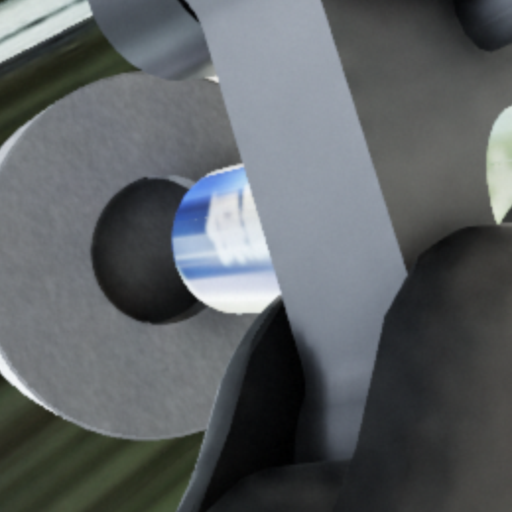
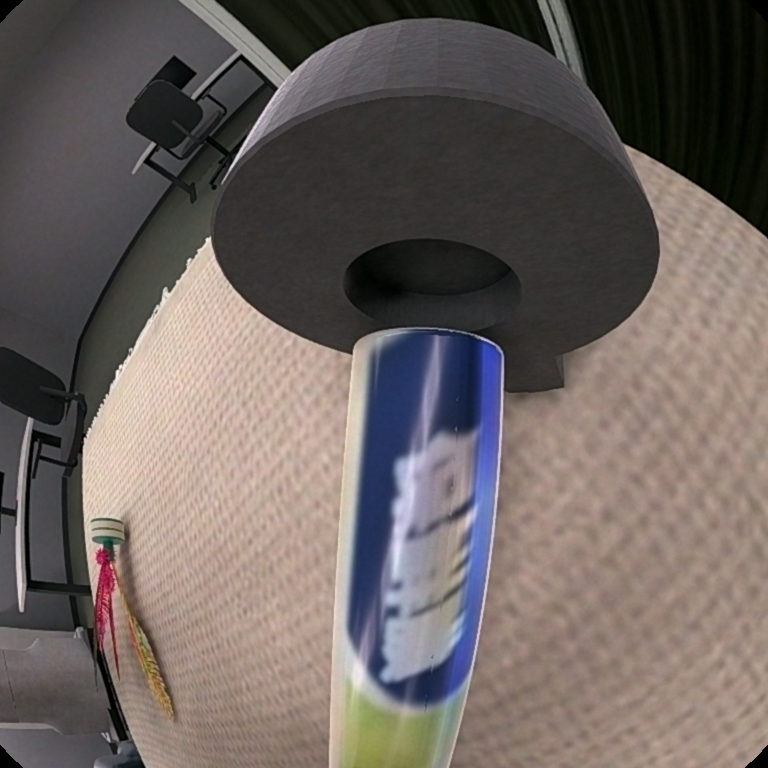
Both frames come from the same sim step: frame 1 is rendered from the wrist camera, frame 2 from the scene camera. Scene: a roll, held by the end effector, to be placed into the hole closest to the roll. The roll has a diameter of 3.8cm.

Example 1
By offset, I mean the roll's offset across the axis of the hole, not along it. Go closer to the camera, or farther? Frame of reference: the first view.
Closer.
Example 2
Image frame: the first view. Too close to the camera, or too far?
Too far.
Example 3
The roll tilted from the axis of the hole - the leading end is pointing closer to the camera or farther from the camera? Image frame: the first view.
Closer
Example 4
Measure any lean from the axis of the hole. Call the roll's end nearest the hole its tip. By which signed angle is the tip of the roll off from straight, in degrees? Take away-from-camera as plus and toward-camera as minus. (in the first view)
-7°
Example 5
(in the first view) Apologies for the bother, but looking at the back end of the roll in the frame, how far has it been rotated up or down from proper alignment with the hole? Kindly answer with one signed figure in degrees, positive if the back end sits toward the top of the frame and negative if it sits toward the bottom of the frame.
+2°
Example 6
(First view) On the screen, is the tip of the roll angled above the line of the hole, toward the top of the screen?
No
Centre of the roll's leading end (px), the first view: (234, 239)
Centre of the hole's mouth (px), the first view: (164, 248)
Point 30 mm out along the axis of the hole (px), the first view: (201, 246)
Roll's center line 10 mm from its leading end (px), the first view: (252, 237)
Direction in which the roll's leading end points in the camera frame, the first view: [-0.53, 0.22, 0.82]
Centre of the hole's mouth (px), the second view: (432, 295)
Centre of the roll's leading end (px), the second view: (428, 348)
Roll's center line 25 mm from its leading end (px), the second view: (423, 447)
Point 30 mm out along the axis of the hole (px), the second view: (421, 435)
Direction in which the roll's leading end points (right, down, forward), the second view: [0.07, -0.98, 0.16]
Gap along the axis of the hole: 5.0 mm
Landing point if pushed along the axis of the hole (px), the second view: (430, 331)
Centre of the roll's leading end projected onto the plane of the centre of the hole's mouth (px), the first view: (228, 240)
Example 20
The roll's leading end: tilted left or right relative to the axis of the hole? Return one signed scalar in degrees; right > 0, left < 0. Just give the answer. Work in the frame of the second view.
-1
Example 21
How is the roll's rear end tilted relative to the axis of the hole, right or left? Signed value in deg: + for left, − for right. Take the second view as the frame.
-1
